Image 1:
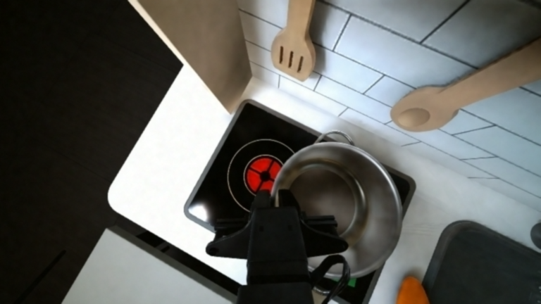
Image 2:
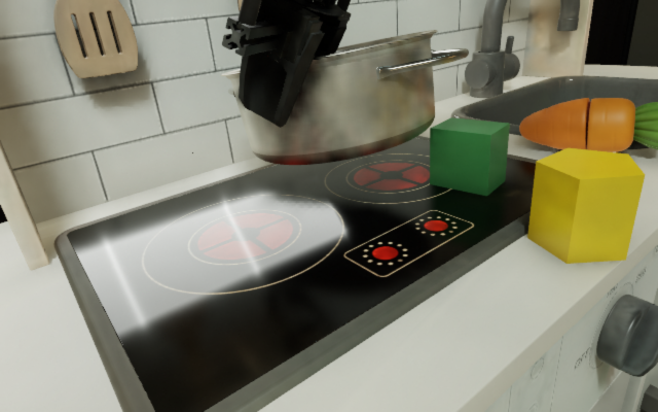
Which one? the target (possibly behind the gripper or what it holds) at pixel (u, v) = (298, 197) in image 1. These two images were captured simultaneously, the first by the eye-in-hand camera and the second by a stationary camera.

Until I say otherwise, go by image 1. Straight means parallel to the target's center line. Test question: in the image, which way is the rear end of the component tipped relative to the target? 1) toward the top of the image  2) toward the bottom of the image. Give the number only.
1
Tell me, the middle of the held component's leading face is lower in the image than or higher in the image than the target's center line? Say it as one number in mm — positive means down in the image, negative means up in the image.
2.7
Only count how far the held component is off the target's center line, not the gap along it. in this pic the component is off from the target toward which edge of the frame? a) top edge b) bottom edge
b
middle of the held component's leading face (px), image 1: [320, 202]
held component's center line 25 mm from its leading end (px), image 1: [326, 203]
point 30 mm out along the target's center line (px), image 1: [302, 200]
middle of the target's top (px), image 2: [329, 203]
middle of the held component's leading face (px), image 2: [343, 141]
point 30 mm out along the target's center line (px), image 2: [325, 156]
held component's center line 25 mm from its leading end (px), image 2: [336, 100]
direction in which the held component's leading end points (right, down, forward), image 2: [0.19, 0.92, 0.35]
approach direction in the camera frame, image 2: [0.09, 0.90, 0.42]
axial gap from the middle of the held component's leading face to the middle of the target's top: 32.5 mm
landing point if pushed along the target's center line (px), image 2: [347, 189]
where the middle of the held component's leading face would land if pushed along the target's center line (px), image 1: [314, 199]
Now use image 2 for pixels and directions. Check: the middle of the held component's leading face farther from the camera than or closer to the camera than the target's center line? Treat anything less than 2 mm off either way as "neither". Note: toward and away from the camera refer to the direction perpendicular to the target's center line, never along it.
farther
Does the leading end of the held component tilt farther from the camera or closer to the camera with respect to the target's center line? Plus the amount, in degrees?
4 degrees closer
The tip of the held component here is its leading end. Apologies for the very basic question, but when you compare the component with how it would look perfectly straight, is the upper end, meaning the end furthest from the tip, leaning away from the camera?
Yes
